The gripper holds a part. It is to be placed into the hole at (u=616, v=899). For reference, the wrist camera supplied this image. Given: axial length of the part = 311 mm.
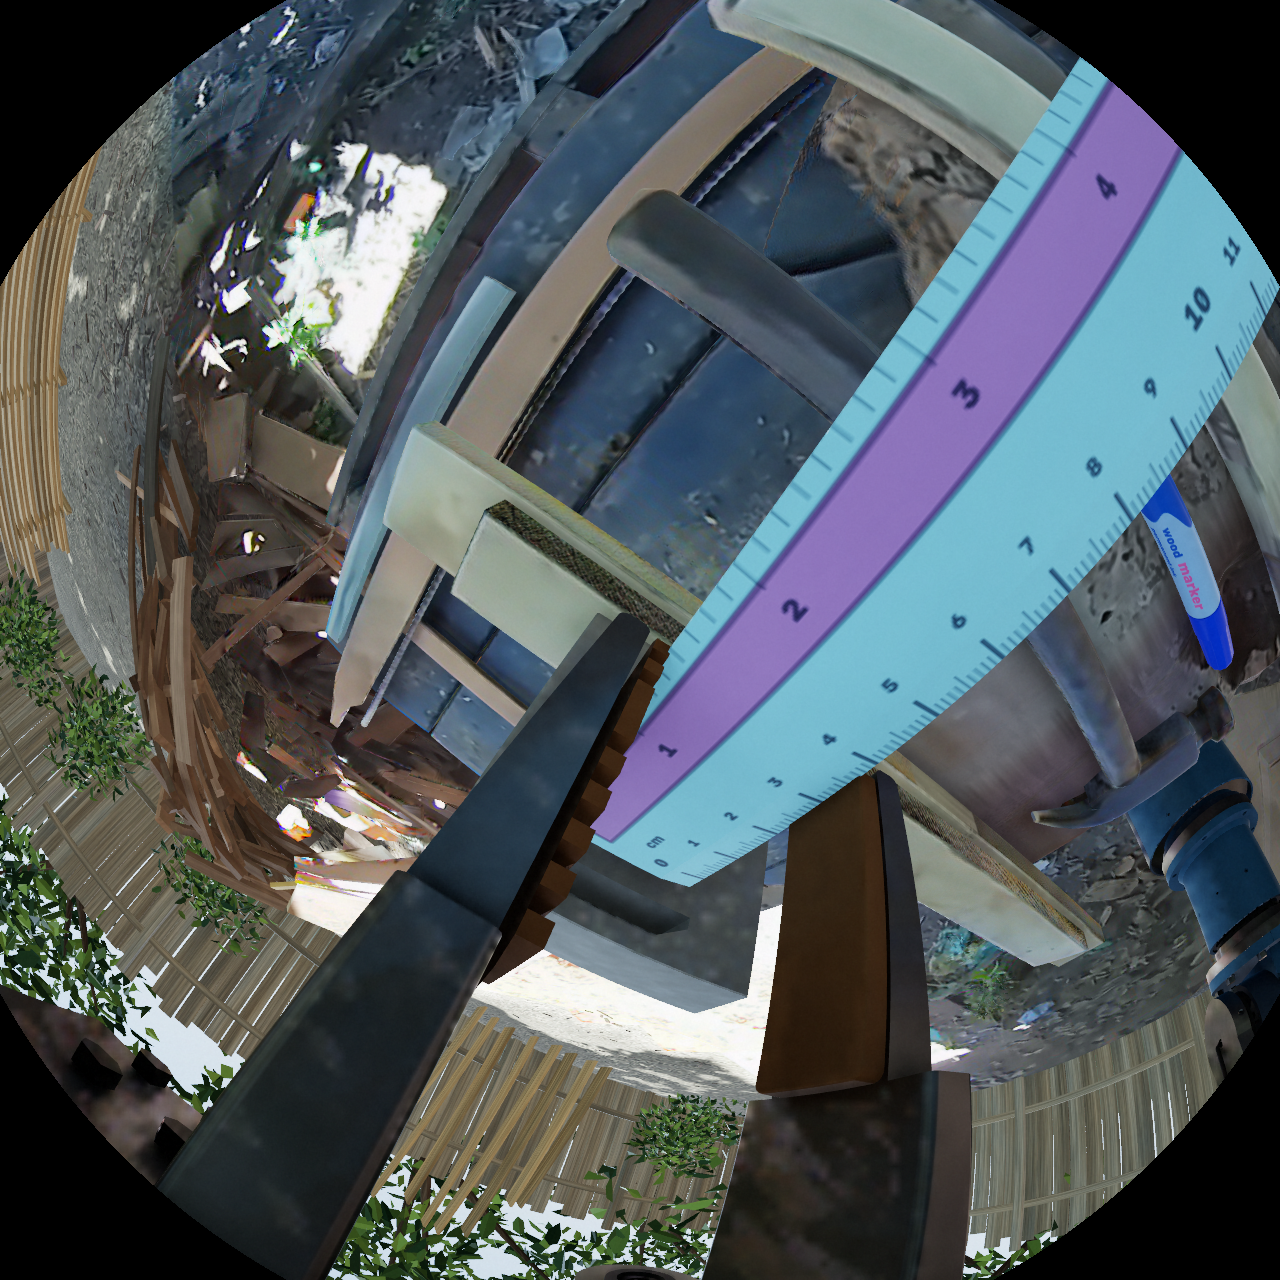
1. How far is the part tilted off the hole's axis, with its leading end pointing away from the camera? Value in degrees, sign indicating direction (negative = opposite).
4

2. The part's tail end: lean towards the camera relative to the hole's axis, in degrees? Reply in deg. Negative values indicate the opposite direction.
4

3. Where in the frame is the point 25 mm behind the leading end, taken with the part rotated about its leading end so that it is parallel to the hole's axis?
(698, 779)

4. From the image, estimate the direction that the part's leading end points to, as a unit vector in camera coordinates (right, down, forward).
[-0.44, 0.65, 0.62]

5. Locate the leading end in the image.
(620, 852)

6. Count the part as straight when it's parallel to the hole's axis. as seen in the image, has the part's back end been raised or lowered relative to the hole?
it's been lowered.

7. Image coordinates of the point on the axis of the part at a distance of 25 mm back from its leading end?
(695, 789)

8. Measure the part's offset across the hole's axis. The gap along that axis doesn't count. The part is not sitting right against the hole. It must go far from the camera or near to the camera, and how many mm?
Far from the camera, by 5.2 mm.

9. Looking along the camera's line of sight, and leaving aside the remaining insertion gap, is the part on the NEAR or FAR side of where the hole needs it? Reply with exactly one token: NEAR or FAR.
NEAR

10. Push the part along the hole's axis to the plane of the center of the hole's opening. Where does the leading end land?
(579, 888)

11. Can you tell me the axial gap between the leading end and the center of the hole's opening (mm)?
18.9

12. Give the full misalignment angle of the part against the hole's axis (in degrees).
5
